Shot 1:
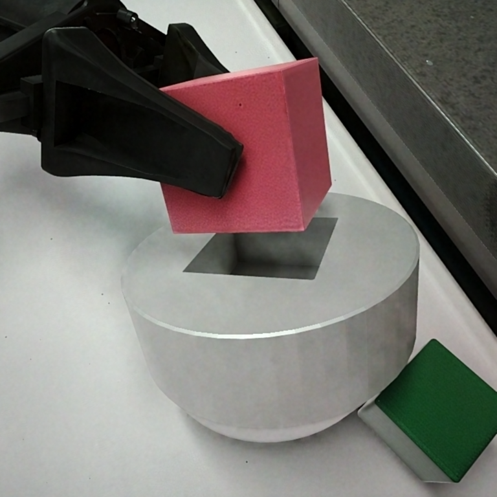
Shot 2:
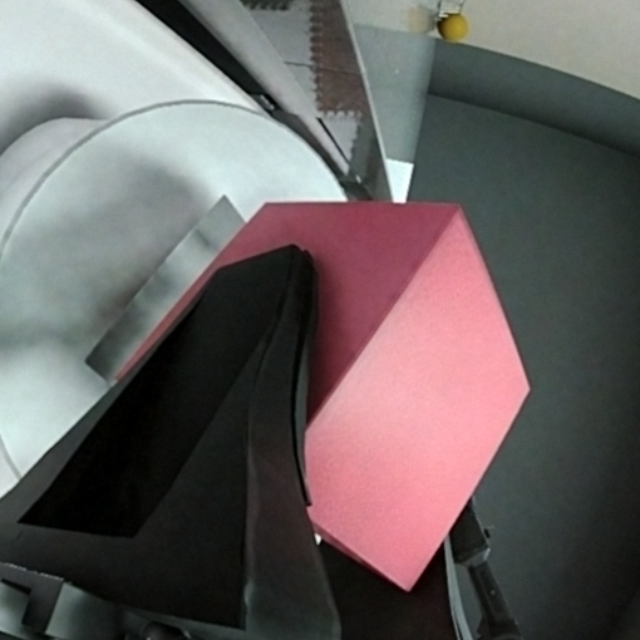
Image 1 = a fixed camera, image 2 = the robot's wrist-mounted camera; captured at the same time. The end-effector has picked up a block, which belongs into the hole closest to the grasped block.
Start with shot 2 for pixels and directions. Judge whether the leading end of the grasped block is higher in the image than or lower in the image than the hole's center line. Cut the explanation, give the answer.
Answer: Lower
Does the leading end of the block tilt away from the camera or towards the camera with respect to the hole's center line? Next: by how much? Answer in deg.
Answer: Away, 3.9°
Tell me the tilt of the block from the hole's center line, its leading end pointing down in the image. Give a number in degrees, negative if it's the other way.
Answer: -1.0
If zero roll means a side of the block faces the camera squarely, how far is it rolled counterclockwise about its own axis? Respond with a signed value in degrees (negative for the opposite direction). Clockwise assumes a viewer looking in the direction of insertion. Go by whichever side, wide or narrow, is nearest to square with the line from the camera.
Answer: -22.8
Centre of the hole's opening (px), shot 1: [265, 243]
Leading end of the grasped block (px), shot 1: [257, 208]
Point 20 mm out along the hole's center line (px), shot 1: [259, 205]
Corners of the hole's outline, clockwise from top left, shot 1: [230, 216], [338, 217], [314, 280], [181, 272]
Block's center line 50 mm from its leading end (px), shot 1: [239, 98]
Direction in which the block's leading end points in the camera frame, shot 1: [0.17, 0.90, 0.39]
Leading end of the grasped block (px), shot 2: [258, 356]
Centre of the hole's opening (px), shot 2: [219, 340]
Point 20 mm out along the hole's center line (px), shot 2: [262, 353]
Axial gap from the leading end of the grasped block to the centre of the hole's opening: 18.8 mm
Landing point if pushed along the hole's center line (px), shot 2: [218, 343]
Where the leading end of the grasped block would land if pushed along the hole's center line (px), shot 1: [262, 243]
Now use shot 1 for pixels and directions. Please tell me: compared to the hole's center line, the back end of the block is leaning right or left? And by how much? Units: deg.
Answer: Left, 1.2°
